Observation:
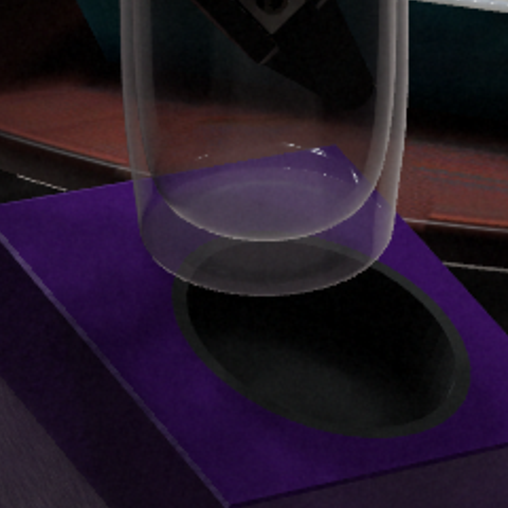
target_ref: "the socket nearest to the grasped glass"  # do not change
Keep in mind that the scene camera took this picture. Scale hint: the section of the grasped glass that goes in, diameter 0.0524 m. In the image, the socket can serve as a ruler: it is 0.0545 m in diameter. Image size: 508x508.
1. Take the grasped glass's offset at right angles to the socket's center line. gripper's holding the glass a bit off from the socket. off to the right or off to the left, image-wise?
to the left
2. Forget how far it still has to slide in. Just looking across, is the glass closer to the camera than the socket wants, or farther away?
farther away
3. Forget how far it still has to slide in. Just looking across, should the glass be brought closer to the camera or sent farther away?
closer
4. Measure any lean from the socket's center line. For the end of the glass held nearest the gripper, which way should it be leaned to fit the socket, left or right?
right
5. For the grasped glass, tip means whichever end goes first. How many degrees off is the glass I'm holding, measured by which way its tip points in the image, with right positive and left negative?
19°
